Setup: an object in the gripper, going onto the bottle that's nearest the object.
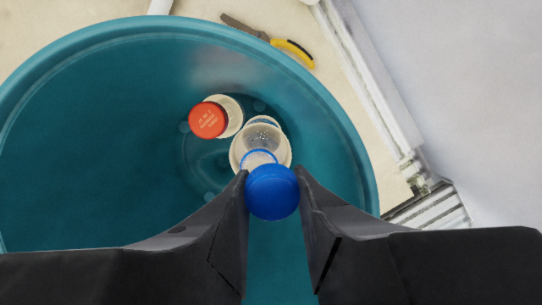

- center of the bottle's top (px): [258, 173]
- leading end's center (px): [271, 187]
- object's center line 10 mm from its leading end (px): [272, 196]
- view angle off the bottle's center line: 17°
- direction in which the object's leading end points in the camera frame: [-0.02, -0.34, 0.94]
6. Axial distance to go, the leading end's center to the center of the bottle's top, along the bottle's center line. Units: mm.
Hard to tell from this far: about 29 to 47 mm. A closer look would settle it.
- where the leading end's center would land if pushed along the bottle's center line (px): [270, 170]
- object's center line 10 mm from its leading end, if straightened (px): [272, 193]
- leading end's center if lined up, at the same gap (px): [257, 190]
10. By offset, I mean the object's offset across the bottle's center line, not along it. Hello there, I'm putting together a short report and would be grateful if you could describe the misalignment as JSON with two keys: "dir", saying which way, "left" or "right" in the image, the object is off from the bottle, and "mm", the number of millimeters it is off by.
{"dir": "right", "mm": 8.3}
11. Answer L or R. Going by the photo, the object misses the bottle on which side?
R
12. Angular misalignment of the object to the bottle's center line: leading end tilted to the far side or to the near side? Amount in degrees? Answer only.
8° to the near side
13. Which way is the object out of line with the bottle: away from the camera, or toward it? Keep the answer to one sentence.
It is out of line toward the camera.
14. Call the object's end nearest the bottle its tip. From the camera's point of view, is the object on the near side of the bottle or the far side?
The near side.
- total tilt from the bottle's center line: 8°
